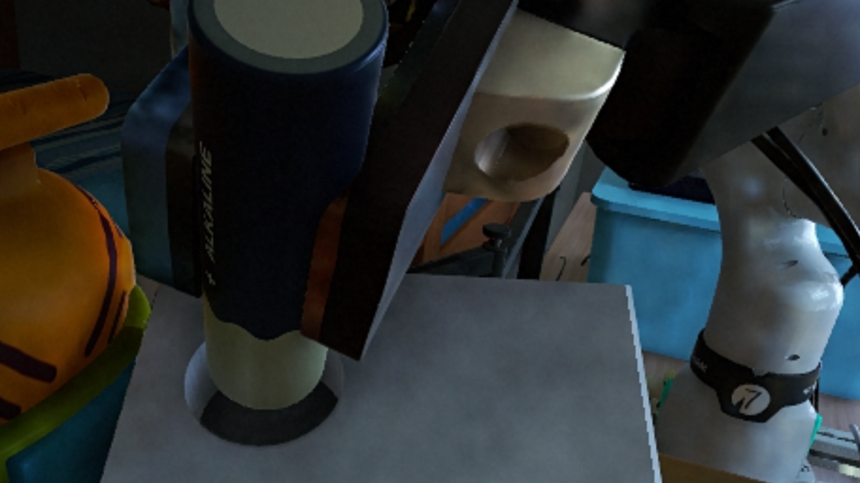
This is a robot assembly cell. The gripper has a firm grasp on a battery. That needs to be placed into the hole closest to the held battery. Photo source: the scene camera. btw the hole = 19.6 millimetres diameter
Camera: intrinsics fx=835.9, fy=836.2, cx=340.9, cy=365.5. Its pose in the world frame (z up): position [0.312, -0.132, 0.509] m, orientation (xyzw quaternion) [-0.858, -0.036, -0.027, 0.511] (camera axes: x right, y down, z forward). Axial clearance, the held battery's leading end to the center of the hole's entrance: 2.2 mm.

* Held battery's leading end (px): (265, 363)
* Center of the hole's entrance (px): (264, 377)
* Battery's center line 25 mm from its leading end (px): (274, 235)
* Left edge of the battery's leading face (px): (207, 369)
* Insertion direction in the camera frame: [0.02, 0.60, 0.80]
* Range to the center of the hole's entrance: 10.3 cm
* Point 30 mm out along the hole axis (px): (234, 191)
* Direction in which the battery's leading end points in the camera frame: [-0.11, 0.49, 0.87]
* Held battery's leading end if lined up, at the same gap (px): (262, 367)
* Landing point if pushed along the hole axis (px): (267, 374)
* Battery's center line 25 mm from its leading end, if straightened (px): (241, 209)
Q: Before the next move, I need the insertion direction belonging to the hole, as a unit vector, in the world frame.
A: [0.08, 0.42, -0.90]
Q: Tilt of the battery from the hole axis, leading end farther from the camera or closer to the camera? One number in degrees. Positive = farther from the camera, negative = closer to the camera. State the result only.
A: 9
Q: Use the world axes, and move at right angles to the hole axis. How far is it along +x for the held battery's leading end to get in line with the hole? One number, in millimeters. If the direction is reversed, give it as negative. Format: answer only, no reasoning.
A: -0.3
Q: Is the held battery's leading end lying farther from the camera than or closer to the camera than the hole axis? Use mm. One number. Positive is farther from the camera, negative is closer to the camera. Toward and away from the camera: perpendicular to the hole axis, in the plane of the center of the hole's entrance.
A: 0.5
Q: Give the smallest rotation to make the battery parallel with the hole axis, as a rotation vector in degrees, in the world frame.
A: [-7, -7, -4]
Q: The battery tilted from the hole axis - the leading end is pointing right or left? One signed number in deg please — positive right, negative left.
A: -6
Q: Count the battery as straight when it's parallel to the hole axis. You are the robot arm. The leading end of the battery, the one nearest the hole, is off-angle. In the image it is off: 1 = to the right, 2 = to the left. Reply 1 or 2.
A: 2
